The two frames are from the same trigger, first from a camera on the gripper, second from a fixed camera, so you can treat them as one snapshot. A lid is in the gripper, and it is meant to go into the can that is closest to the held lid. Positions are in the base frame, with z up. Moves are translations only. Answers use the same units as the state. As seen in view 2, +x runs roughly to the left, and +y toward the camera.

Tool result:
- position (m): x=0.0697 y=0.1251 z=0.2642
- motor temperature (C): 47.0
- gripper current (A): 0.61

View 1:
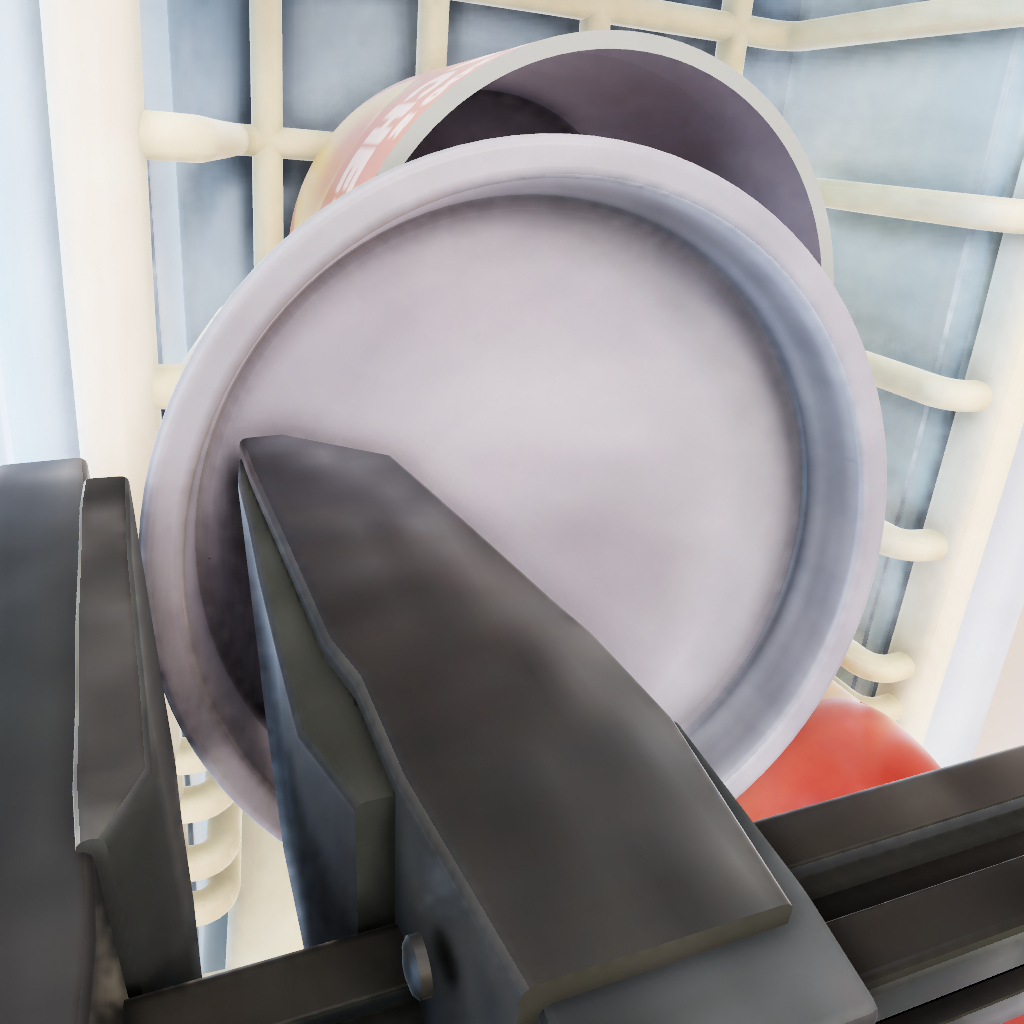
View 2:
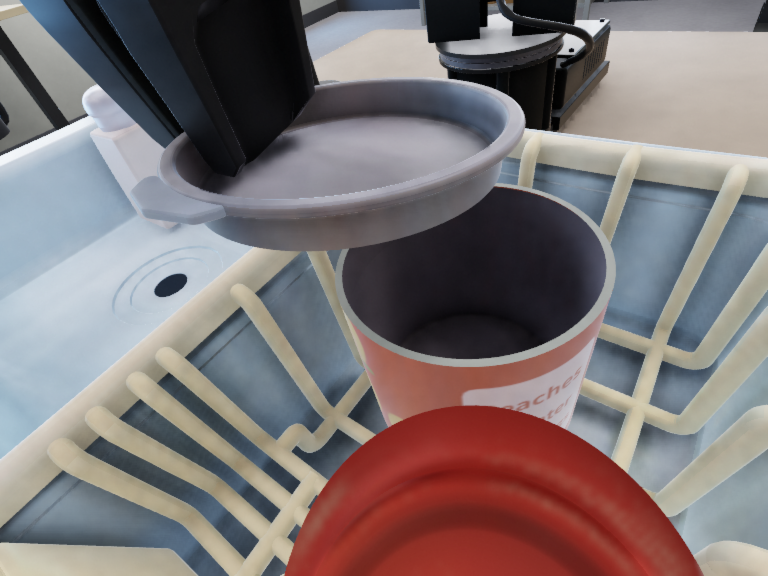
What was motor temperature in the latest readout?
47.0 C
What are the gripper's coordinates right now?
x=0.0697 y=0.1251 z=0.2642
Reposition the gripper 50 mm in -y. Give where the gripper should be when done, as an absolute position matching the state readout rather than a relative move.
x=0.0697 y=0.0751 z=0.2642
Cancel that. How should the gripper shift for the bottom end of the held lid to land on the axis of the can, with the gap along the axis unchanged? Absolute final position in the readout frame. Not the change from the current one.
x=0.0475 y=0.1247 z=0.2642
